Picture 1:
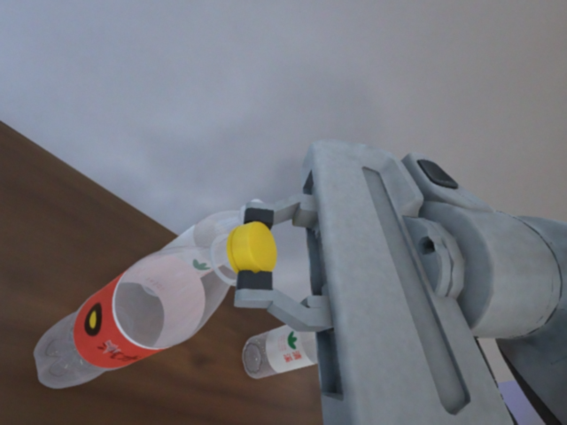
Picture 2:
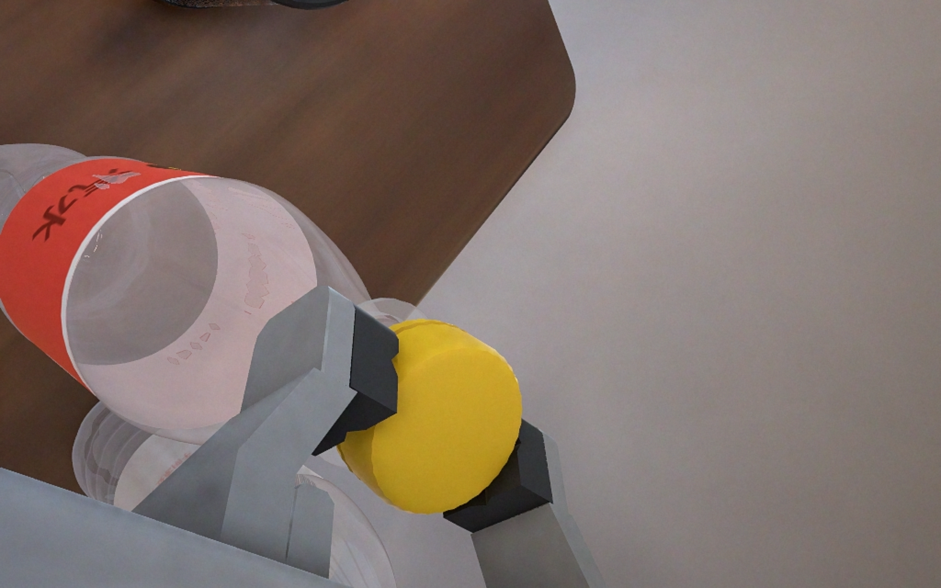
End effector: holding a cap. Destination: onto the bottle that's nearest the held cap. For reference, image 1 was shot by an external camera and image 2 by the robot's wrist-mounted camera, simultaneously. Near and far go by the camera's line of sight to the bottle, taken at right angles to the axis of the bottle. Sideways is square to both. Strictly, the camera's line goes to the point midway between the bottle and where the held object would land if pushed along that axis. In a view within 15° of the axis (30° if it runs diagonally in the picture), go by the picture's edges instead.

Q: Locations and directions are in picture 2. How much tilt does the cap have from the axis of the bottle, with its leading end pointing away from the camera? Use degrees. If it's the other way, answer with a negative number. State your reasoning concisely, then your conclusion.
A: If it were straight, the cap would be seen about 47° from end-on
It's seen about 37° from end-on
Its back end leans 47 - 37 = 10° closer to the camera, so its leading end points farther from the camera
Final answer: +10
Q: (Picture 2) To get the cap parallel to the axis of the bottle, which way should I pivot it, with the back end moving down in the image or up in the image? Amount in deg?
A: 7 degrees up
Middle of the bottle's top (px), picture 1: [233, 257]
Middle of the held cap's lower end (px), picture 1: [244, 251]
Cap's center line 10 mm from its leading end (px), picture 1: [258, 248]
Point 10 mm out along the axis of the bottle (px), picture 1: [245, 250]
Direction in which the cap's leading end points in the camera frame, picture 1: [-0.88, 0.29, 0.38]
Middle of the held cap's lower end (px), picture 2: [410, 401]
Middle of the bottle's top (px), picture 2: [380, 386]
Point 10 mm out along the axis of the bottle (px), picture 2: [415, 403]
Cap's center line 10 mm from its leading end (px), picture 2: [439, 422]
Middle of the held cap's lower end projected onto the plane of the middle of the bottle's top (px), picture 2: [379, 386]
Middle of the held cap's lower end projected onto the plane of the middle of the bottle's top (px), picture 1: [233, 257]
